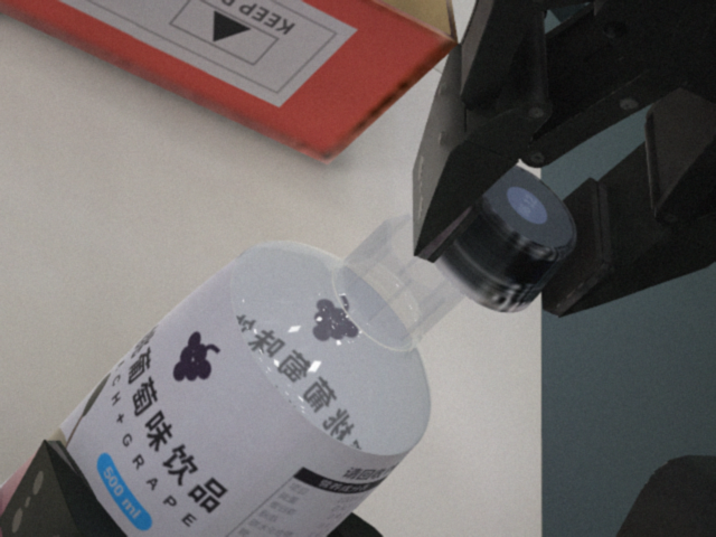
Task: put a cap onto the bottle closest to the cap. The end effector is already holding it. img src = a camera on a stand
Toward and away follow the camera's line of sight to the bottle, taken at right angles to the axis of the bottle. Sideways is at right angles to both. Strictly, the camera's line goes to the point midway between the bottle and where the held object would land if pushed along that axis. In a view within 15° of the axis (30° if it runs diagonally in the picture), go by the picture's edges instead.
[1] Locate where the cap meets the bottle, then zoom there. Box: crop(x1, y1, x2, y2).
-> crop(370, 130, 630, 390)
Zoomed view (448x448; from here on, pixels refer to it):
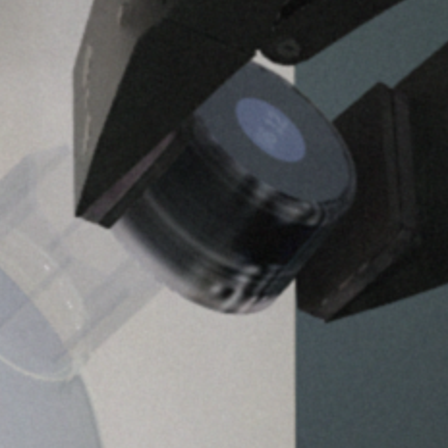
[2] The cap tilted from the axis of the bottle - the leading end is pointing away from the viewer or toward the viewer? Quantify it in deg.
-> Away, 1 deg
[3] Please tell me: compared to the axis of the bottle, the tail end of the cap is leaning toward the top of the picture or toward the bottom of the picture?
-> Up
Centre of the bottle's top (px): (98, 218)
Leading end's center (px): (185, 227)
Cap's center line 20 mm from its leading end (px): (270, 131)
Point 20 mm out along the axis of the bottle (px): (192, 132)
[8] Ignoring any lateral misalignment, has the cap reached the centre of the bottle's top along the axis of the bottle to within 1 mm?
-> No
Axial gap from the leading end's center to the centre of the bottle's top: 9.5 mm
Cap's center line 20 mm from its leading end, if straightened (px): (281, 140)
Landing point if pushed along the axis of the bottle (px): (141, 267)
